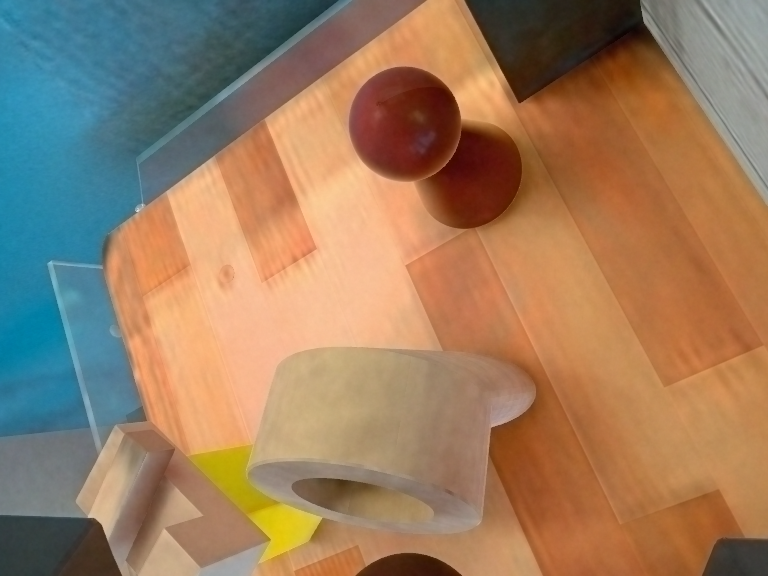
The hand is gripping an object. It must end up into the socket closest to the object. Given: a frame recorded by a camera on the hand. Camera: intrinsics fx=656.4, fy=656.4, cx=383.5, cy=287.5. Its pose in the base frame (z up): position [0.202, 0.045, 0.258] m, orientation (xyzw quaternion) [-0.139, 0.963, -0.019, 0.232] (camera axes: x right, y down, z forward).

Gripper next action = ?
Swing the object's tail end 4.5 degrees left, pivoting on its leading end. Move the object 14.9 mm left and 5.6 mm away from the camera. Then guide it straight in.

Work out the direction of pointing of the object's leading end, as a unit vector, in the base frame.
[0.38, -0.81, -0.44]

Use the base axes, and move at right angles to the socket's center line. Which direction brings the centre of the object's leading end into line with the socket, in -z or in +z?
+z

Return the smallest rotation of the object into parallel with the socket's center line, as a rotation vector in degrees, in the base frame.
[0, 2, -4]

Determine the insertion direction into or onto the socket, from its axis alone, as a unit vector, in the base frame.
[0.30, -0.84, -0.45]

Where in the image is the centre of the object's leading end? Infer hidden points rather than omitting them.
[415, 554]

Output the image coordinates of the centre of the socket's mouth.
[362, 501]

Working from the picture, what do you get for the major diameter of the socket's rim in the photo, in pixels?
145

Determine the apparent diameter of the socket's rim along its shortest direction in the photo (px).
35

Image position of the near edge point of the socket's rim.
[362, 482]

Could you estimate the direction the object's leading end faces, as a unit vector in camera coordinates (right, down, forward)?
[0.10, -0.84, 0.54]

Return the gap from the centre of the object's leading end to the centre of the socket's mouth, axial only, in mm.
11.0

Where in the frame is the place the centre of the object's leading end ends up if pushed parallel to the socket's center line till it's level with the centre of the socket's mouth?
[421, 507]
